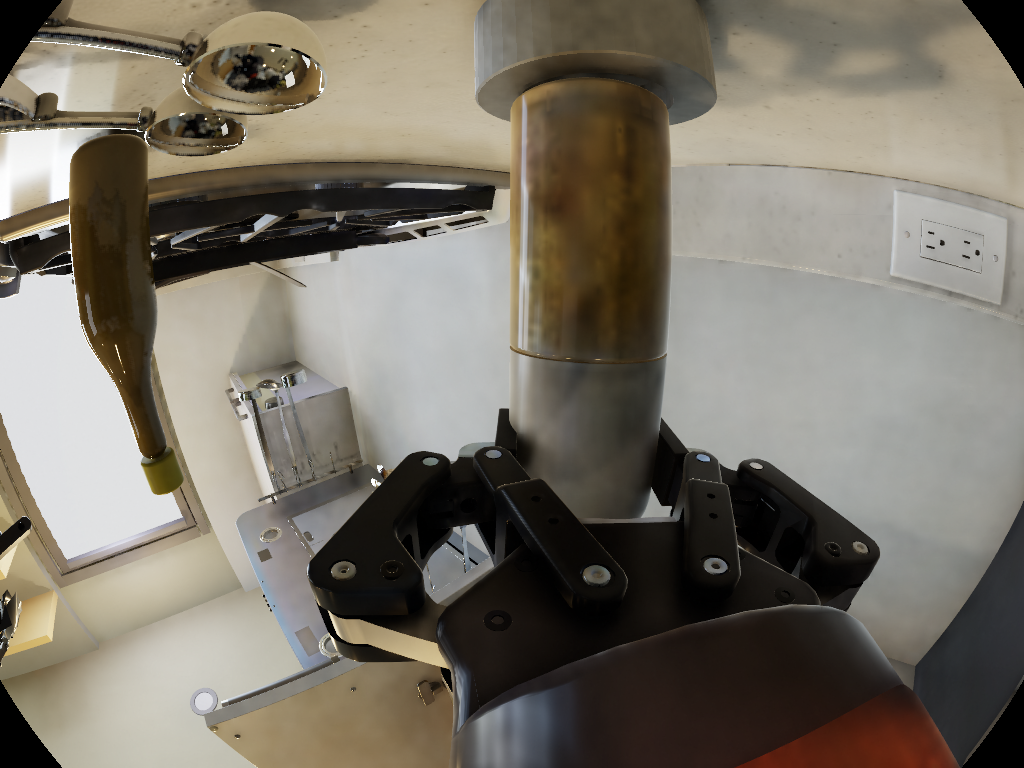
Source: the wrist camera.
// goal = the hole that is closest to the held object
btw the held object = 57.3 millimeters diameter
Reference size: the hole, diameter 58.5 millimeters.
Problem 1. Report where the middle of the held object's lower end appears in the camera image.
(589,110)
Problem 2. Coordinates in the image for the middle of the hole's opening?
(596,101)
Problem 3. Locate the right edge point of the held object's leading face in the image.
(666,113)
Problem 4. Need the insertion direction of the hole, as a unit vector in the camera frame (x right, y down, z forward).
[-0.03, -0.94, -0.34]
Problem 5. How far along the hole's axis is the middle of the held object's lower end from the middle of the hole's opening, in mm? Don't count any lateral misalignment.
5.6 mm
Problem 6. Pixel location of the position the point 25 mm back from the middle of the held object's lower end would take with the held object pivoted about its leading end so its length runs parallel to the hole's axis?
(591,173)
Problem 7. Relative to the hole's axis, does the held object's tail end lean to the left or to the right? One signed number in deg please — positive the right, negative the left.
-1
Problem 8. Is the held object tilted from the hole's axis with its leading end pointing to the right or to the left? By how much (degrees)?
Right, 1 degree
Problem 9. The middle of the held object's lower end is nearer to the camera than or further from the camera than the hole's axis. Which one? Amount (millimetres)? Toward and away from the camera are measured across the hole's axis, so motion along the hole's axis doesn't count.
Nearer, 5.1 mm
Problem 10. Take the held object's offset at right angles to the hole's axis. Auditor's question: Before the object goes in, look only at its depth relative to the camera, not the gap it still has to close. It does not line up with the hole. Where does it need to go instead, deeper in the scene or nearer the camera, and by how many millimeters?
Deeper in the scene, 5.1 mm
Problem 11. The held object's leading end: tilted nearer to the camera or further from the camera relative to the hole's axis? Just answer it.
Further
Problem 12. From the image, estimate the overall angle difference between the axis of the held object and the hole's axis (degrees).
5 degrees
